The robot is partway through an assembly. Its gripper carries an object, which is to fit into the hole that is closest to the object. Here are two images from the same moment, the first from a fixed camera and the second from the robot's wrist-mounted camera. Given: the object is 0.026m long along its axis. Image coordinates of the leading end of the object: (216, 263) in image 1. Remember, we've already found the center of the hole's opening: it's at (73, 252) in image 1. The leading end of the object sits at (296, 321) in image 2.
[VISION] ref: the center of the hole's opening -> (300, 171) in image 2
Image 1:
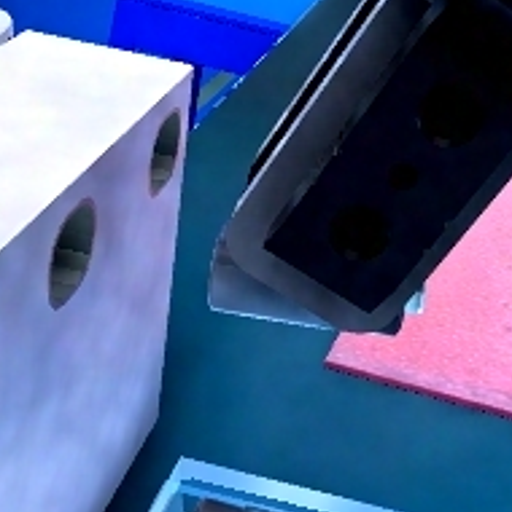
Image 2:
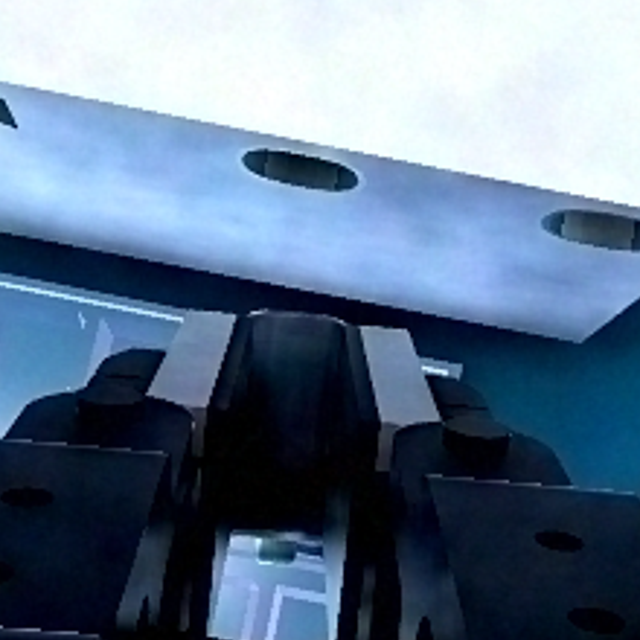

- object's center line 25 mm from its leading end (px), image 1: (413, 295)
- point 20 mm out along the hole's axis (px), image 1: (226, 288)
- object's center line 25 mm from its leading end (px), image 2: (275, 550)
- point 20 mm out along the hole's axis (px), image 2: (266, 338)
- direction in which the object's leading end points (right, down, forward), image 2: [0.07, -0.96, 0.26]
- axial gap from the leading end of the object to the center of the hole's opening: 17.7 mm
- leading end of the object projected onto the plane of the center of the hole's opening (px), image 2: (325, 171)
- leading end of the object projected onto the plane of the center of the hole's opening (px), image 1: (82, 232)

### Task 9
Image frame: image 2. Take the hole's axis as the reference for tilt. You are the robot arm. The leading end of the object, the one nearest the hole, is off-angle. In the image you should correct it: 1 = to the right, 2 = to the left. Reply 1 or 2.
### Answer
1

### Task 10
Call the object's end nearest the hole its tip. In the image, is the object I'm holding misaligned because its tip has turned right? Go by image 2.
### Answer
No

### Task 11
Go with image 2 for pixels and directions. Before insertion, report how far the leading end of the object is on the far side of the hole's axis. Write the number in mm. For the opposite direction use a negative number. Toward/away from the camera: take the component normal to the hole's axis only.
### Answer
-1.6

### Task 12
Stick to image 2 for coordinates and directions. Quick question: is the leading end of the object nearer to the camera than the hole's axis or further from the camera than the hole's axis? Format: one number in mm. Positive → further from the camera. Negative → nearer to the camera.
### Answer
-1.6

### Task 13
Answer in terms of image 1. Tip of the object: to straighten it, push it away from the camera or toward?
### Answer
Away

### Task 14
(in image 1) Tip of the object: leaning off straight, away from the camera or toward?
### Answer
Toward
